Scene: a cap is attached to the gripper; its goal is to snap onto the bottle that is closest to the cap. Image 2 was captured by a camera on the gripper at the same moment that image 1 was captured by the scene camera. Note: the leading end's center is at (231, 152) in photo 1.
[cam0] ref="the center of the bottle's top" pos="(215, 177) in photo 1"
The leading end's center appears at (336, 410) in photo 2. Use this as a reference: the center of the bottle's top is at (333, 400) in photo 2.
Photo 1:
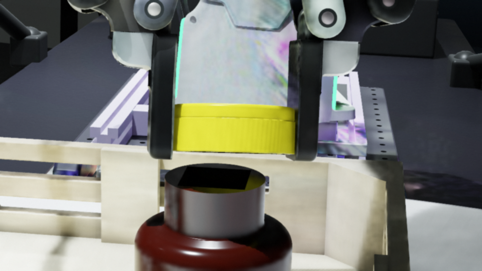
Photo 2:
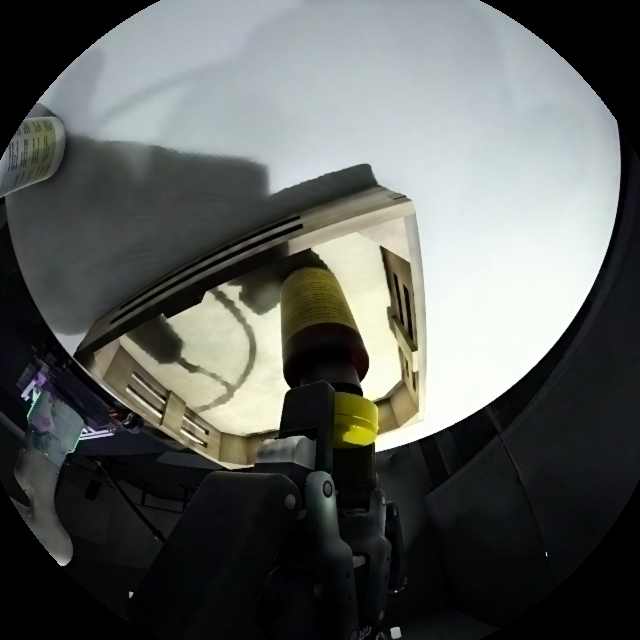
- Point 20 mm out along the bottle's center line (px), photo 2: (341, 434)
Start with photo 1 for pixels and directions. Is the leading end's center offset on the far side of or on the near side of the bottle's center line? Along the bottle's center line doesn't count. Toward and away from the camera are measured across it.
Near side
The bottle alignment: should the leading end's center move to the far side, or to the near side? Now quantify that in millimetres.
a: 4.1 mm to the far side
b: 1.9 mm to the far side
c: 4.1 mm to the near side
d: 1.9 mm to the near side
b
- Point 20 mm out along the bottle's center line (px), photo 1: (216, 116)
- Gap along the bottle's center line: 9.0 mm
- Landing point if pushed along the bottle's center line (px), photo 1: (230, 179)
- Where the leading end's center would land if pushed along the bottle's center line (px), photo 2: (333, 395)
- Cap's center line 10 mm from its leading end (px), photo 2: (334, 429)
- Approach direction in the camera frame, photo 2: [-0.14, -0.61, 0.78]
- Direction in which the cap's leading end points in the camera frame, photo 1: [-0.03, 1.00, -0.02]
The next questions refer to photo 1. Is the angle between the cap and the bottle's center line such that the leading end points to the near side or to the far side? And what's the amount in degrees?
17° to the near side
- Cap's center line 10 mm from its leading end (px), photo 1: (232, 120)
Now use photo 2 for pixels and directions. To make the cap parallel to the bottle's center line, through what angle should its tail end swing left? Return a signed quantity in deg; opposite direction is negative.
-16
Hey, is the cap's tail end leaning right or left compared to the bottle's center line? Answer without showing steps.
Left
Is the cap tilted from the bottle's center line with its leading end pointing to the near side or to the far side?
Near side
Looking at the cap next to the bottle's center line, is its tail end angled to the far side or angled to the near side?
Far side
